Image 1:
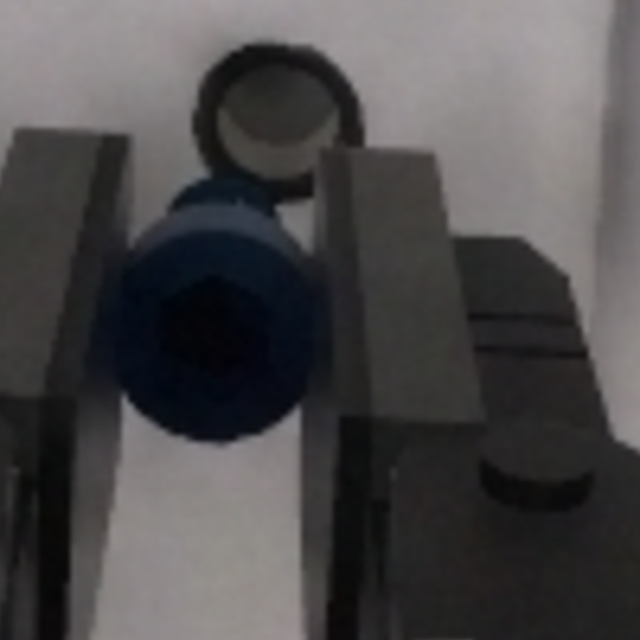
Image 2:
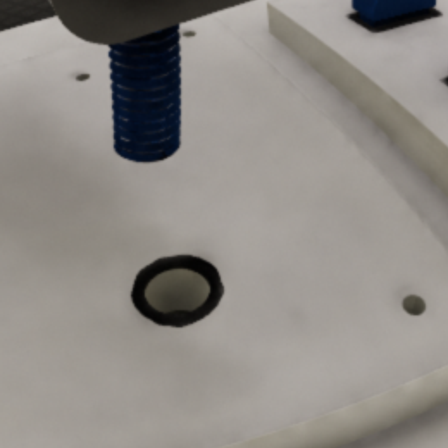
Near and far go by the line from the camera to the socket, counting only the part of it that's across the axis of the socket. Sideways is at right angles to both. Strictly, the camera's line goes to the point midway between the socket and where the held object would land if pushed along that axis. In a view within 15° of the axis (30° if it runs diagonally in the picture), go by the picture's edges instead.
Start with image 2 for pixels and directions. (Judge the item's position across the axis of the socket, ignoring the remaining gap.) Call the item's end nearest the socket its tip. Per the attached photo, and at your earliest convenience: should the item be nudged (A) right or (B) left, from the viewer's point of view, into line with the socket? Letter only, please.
A
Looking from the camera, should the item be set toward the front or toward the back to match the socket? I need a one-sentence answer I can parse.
It should be set toward the front.
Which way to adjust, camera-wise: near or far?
Near.
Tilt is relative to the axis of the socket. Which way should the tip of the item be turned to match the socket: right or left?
Right
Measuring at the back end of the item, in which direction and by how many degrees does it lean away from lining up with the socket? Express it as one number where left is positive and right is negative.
-7°
